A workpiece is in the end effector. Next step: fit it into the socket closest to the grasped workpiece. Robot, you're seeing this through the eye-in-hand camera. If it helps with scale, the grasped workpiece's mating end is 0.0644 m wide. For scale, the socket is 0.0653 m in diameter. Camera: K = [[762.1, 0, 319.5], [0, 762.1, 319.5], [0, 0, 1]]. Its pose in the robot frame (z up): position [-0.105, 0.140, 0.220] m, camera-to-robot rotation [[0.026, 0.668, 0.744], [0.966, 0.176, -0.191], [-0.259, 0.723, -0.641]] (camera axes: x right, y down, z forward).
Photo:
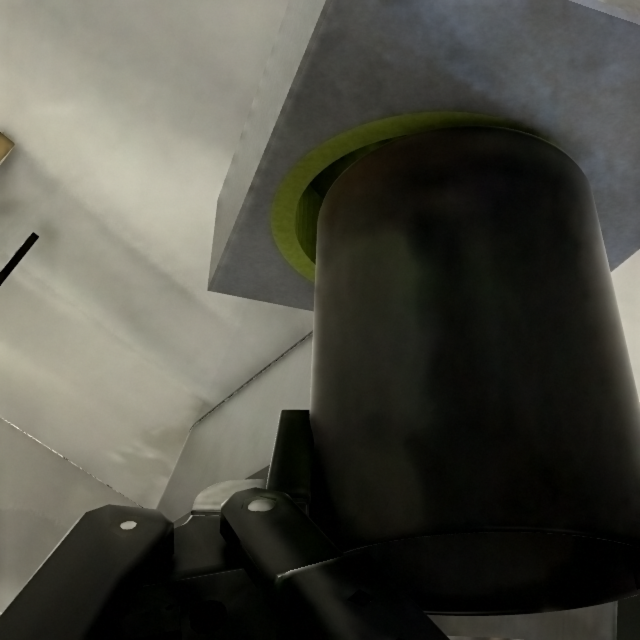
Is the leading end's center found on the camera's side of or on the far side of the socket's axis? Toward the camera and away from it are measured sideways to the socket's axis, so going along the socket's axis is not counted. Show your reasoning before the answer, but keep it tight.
Leading end at (451, 219), socket at (424, 226)
Gap along the axis ≈ 3.4 mm
Pushed straight in, it lands at (450, 207)
Its miss has a component of 16.1 px towards the camera
Scale that way ≈ 2.52 px/mm
Offset = 16.1 / 2.52 = 6.4 mm
Answer: camera's side
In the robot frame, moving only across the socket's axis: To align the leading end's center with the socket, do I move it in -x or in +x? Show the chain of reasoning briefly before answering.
Move right ≈ -6.4 mm, along [-0.14, 0.97, -0.20]
Move away from the camera ≈ 6.4 mm, along [0.97, 0.09, -0.23]
x: -6.4 × -0.14 + 6.4 × 0.97 = 7.1 mm
Answer: +x
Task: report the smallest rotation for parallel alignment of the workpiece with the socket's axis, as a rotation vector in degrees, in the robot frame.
[0, 1, 0]
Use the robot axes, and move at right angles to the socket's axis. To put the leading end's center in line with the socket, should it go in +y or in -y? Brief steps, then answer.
Move right ≈ -6.4 mm, along [-0.14, 0.97, -0.20]
Move away from the camera ≈ 6.4 mm, along [0.97, 0.09, -0.23]
y: -6.4 × 0.97 + 6.4 × 0.09 = -5.6 mm
Answer: -y
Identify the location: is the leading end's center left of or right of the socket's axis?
right
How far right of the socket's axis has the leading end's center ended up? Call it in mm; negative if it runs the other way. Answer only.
6.4
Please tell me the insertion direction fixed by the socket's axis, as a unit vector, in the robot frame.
[-0.20, -0.23, -0.95]
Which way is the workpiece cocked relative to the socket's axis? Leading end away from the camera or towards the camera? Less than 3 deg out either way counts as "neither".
neither
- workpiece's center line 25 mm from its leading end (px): (459, 308)
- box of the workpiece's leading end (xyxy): [319, 120, 588, 292]
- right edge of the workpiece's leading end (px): (589, 206)
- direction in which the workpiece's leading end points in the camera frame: [0.02, -0.85, 0.52]
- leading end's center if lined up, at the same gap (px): (425, 237)
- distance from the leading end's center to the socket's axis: 9.0 mm
